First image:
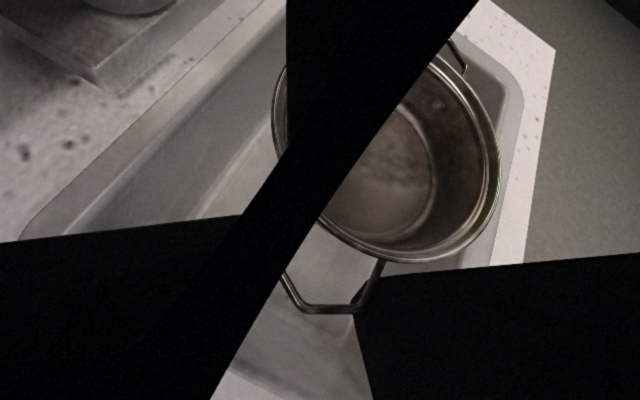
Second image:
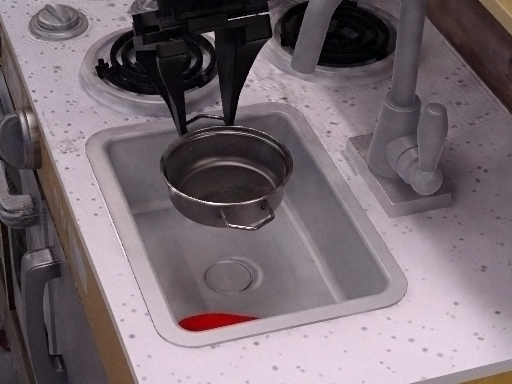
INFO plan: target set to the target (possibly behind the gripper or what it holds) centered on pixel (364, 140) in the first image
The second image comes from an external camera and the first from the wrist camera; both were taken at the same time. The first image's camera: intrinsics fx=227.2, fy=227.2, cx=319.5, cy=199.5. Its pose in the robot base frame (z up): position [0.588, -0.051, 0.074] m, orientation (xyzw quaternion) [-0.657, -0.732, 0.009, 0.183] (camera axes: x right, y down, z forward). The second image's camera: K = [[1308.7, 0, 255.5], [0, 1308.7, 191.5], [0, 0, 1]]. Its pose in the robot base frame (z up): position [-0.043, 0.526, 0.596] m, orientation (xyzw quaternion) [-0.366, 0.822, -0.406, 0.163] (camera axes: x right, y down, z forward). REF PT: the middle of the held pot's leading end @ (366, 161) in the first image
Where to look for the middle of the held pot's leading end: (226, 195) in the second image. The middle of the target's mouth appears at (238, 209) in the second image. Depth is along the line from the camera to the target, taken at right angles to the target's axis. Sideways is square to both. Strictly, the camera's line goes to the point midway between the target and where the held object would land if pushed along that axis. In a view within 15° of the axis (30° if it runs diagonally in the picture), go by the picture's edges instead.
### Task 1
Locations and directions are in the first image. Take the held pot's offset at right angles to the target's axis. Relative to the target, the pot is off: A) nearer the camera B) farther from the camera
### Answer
A

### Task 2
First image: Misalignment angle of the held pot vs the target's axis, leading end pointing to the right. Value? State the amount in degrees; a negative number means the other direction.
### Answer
-1
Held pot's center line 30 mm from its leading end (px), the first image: (401, 131)
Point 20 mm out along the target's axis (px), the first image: (383, 118)
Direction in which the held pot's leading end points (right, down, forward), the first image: [-0.27, 0.24, 0.93]
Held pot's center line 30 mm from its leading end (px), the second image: (226, 163)
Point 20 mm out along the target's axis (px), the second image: (239, 188)
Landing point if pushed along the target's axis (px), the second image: (226, 199)
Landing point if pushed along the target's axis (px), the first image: (362, 164)

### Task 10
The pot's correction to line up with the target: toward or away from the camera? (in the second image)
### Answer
Toward

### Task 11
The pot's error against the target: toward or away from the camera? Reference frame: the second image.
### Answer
Away
